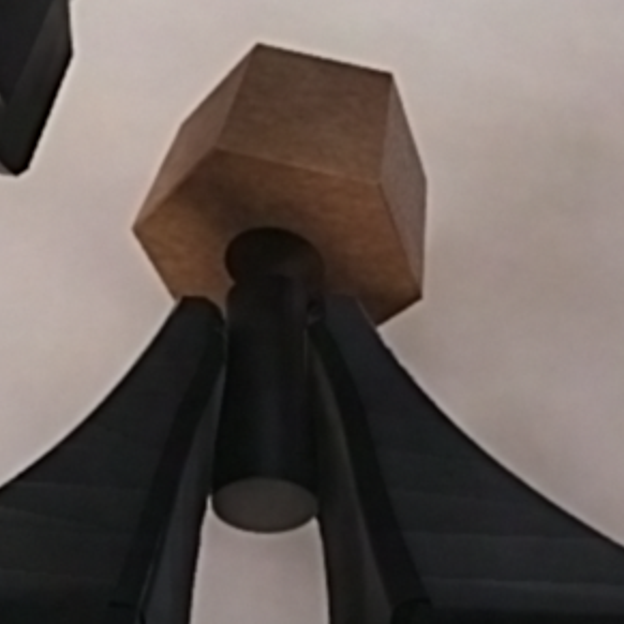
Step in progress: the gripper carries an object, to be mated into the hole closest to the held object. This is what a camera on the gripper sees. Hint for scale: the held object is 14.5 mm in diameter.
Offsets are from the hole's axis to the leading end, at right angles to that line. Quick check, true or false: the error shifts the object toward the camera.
False
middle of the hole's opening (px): (274, 266)
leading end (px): (269, 303)
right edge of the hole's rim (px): (324, 278)
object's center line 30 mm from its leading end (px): (265, 469)
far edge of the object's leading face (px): (261, 332)
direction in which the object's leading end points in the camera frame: [0.03, -0.64, 0.77]
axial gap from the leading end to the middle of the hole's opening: 0.31 cm
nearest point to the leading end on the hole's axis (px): (271, 279)
